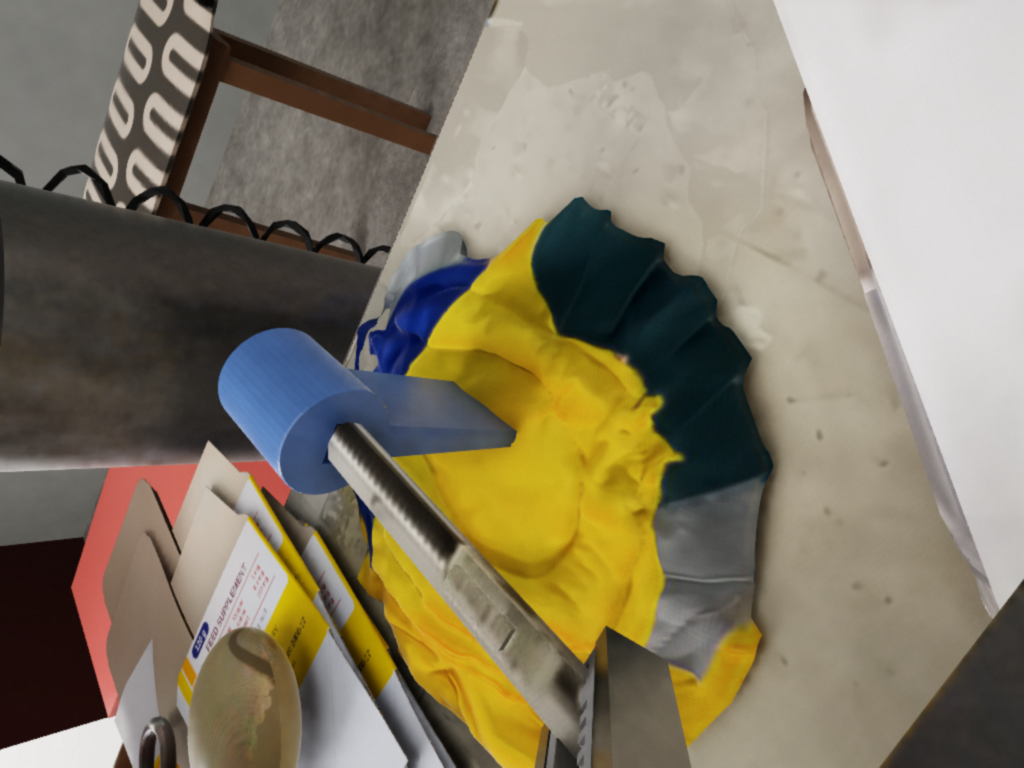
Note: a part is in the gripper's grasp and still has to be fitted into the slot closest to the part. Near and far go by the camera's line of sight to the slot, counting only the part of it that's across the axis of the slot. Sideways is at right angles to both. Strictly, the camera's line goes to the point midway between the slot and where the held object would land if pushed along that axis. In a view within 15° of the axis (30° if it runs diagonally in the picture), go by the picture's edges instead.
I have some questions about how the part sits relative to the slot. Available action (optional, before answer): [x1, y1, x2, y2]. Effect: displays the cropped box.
[270, 380, 440, 550]
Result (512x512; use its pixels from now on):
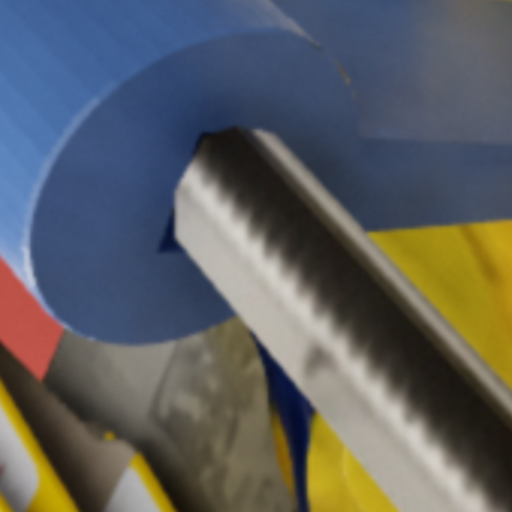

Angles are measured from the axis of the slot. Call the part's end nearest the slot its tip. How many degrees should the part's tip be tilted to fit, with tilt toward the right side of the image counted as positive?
-2°

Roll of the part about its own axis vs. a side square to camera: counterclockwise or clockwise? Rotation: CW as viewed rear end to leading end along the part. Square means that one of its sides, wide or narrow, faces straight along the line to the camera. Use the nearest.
Counterclockwise

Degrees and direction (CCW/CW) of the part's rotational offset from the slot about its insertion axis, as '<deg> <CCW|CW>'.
8 CW

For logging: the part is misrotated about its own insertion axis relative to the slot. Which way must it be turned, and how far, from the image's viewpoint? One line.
counterclockwise 8 degrees

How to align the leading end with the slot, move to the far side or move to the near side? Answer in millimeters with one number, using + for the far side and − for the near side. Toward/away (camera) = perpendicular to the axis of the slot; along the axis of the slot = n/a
2

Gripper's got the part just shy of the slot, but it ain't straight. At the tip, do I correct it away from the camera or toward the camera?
Toward

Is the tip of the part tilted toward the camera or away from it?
away
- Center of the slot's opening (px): (203, 192)
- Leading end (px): (209, 167)
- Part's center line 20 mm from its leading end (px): (334, 310)
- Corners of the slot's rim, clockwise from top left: (200, 132), (250, 133), (206, 250), (157, 252)
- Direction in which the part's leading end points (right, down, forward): [-0.62, -0.48, 0.62]
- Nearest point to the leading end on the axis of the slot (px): (209, 198)
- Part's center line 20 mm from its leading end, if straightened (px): (346, 307)
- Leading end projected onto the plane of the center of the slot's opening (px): (204, 162)
